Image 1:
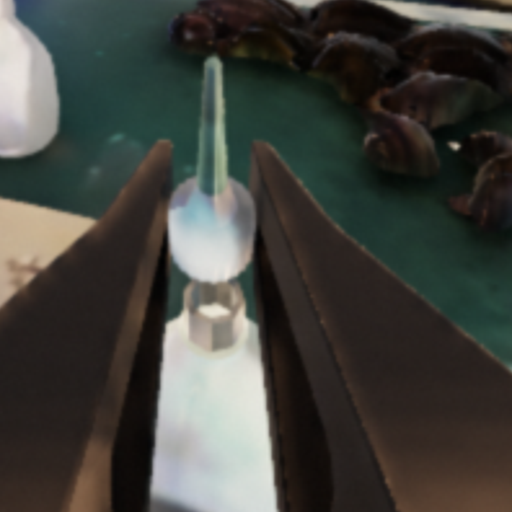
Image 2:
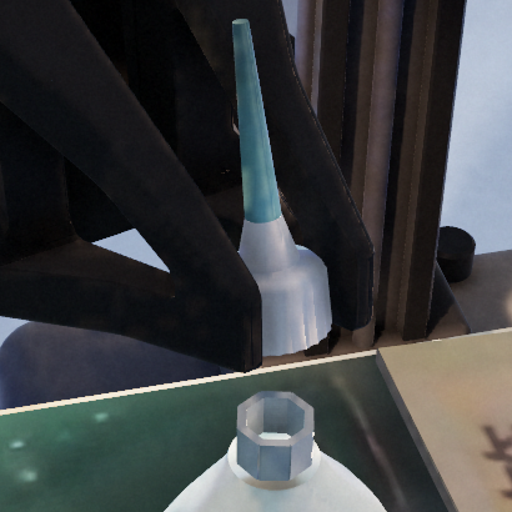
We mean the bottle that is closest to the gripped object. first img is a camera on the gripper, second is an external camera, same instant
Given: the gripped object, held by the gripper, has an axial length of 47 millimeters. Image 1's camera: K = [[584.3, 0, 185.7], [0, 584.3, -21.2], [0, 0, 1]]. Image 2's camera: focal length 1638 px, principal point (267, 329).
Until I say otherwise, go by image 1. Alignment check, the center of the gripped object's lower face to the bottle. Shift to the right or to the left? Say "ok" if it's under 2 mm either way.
ok

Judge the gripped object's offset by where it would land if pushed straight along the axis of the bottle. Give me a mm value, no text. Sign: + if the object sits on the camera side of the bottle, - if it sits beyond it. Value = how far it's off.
1.7

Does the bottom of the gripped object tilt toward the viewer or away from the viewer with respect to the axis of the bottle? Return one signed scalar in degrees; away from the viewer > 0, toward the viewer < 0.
15

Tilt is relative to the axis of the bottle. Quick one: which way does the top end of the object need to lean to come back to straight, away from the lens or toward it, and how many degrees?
Away from the lens, 15°

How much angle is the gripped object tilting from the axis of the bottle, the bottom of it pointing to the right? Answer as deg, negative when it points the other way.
0

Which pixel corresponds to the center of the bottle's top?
(213, 296)

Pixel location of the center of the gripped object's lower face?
(211, 240)

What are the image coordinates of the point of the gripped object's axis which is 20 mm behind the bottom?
(211, 176)

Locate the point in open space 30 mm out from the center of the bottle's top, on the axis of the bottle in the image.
(215, 175)

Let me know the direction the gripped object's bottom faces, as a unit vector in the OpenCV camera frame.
[0.02, 0.80, 0.60]

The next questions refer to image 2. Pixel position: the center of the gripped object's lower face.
(276, 330)

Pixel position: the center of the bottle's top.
(275, 418)

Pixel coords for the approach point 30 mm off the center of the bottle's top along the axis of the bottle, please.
(281, 265)

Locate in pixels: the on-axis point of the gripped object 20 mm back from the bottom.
(262, 205)

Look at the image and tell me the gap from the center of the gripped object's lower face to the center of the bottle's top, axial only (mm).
16.3

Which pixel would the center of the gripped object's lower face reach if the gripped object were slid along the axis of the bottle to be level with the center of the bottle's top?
(273, 409)

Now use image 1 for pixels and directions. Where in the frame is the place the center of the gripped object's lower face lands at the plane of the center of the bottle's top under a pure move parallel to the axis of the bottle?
(210, 303)
